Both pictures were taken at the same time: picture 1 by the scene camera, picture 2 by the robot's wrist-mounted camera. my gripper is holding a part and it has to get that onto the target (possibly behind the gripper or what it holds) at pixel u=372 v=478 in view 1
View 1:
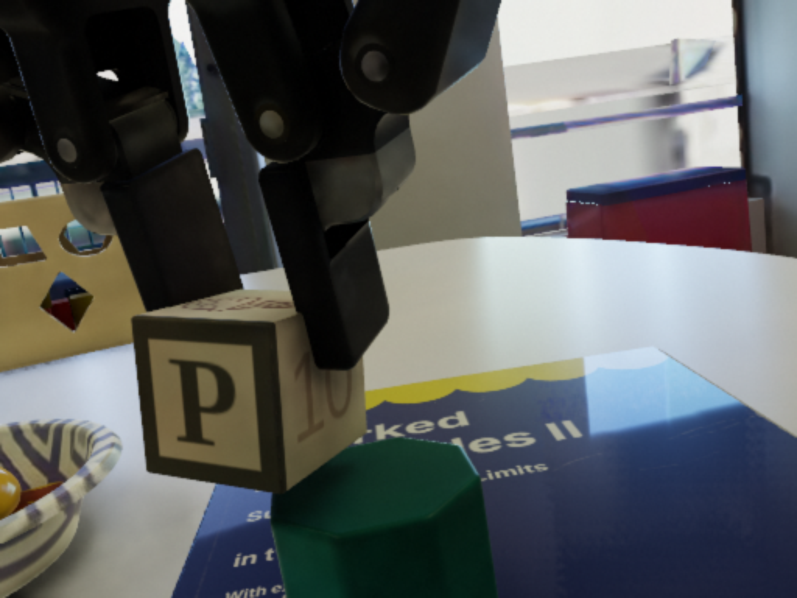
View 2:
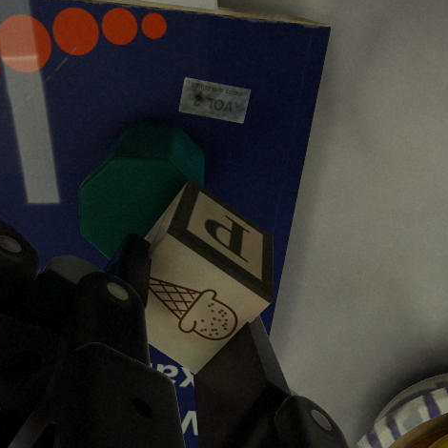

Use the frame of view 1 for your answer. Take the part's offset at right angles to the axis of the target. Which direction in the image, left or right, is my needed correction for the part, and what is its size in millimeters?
Right, 19.2 mm
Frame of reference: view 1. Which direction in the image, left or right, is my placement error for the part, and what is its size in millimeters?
Left, 19.2 mm
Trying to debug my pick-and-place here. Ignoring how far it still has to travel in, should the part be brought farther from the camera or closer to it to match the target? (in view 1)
Closer
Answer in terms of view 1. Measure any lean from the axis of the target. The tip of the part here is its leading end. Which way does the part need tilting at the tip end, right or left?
Right
